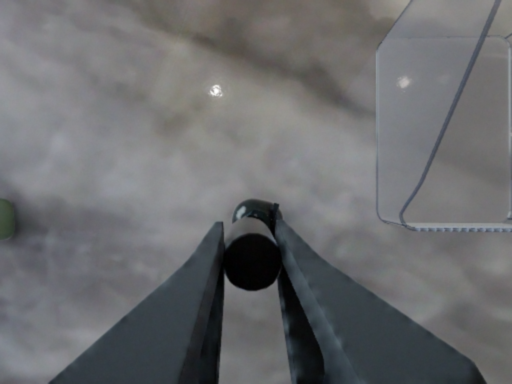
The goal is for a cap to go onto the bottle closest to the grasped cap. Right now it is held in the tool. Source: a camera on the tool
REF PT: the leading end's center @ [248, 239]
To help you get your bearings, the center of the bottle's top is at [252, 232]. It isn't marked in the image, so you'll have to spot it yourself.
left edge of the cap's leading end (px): [225, 240]
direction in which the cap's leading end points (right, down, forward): [-0.05, -0.01, 1.00]
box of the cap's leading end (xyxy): [225, 217, 271, 262]
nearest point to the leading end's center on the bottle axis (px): [251, 233]
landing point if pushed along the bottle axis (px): [249, 238]
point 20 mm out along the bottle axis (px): [249, 238]
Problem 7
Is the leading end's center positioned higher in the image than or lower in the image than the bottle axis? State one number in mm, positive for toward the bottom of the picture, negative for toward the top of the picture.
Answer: +3
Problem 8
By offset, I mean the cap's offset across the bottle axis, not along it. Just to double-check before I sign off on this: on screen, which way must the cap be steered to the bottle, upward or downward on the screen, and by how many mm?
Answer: Upward, 3 mm
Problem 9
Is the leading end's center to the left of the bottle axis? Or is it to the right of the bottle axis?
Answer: left
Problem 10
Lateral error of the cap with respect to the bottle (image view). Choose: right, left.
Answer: Left
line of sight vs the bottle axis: 8.1°
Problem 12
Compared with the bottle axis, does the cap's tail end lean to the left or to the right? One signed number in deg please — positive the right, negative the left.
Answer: +6.1
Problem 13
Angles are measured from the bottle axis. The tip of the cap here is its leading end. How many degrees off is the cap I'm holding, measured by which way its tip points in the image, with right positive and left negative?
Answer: -6.1°
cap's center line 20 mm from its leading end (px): [250, 248]
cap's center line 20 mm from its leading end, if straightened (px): [244, 247]
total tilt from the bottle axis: 6.1°
